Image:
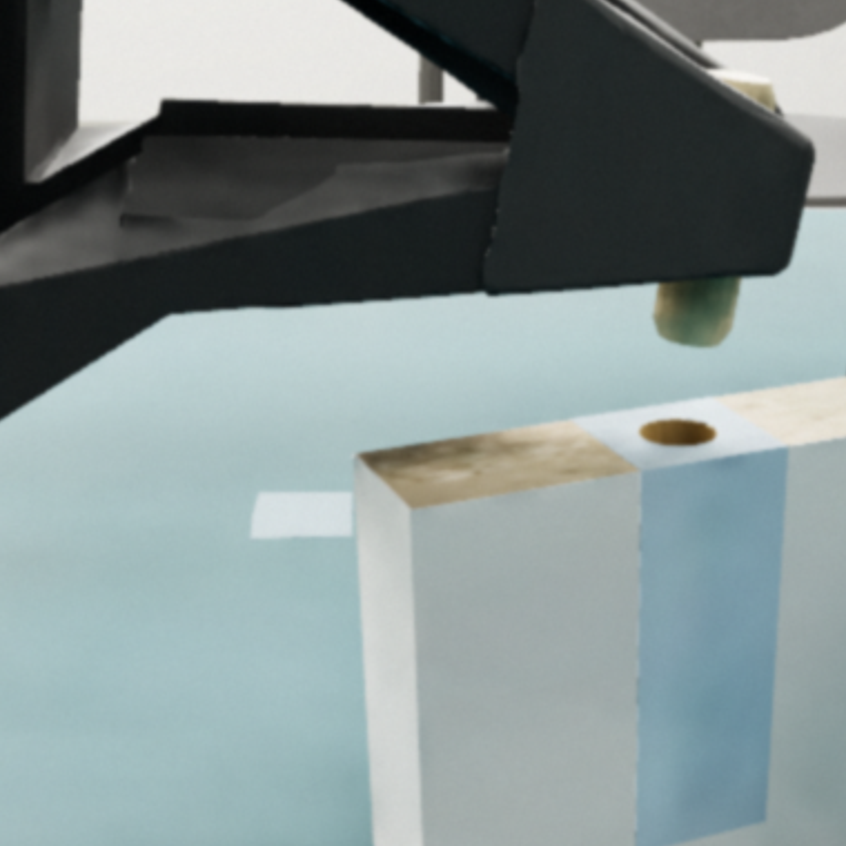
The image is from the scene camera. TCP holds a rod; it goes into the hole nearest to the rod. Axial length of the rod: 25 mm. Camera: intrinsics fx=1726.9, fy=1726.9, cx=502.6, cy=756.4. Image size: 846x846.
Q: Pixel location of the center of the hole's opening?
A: (677, 432)
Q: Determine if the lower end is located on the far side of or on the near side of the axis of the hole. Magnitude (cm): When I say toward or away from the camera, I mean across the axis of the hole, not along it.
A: Far side, 0.06 cm
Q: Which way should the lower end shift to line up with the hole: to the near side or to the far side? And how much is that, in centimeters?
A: Near side, 0.06 cm
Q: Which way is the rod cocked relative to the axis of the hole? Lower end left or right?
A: Left
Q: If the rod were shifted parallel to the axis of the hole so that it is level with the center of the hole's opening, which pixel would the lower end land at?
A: (683, 430)
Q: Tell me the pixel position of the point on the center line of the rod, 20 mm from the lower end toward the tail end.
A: (727, 129)
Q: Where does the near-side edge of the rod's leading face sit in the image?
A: (688, 348)
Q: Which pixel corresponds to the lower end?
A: (689, 337)
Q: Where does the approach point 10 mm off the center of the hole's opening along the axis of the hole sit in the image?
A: (683, 336)
